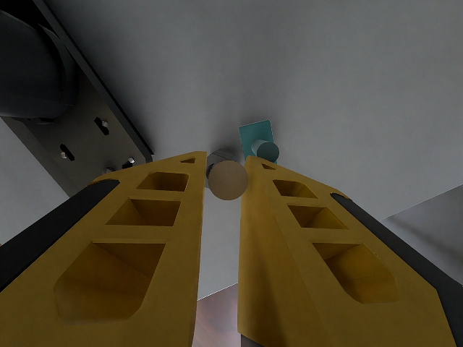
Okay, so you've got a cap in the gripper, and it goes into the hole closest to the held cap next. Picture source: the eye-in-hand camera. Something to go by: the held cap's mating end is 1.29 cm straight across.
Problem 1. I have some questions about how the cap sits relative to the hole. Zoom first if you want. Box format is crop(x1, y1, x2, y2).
crop(170, 120, 270, 220)
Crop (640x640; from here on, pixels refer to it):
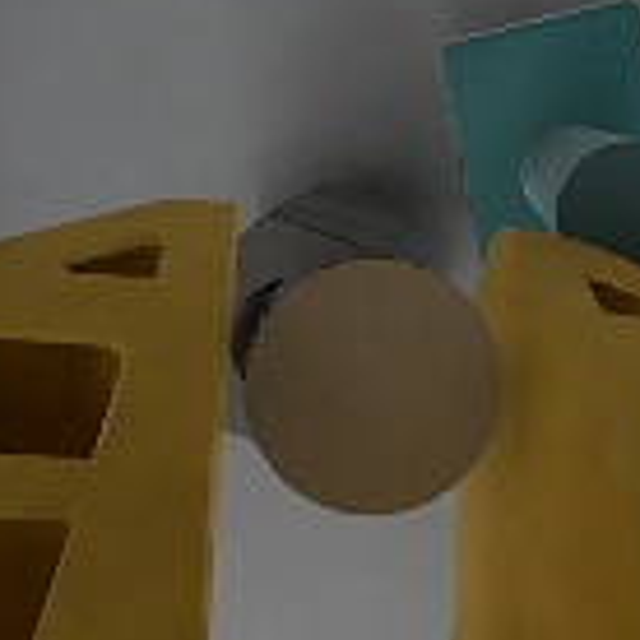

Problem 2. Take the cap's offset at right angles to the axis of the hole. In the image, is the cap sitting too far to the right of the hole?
Yes

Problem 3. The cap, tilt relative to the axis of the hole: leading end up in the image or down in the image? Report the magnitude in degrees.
8 degrees down

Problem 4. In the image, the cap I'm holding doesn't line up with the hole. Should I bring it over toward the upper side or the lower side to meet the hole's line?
lower

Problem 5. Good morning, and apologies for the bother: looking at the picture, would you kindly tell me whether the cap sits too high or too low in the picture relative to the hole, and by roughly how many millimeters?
Too high, by 2.0 mm

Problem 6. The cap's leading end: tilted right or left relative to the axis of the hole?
left

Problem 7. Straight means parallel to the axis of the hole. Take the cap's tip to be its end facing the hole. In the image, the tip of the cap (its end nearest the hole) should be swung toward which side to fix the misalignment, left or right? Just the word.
right
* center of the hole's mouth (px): (295, 343)
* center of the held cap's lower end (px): (322, 329)
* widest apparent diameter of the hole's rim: 135 px
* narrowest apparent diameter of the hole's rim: 128 px
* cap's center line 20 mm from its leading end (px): (339, 347)
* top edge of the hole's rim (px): (293, 277)
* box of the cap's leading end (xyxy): [259, 266, 384, 391]
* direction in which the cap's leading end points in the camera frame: [-0.14, -0.09, 0.99]
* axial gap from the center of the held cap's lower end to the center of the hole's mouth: 2.0 mm
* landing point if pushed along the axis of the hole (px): (325, 325)
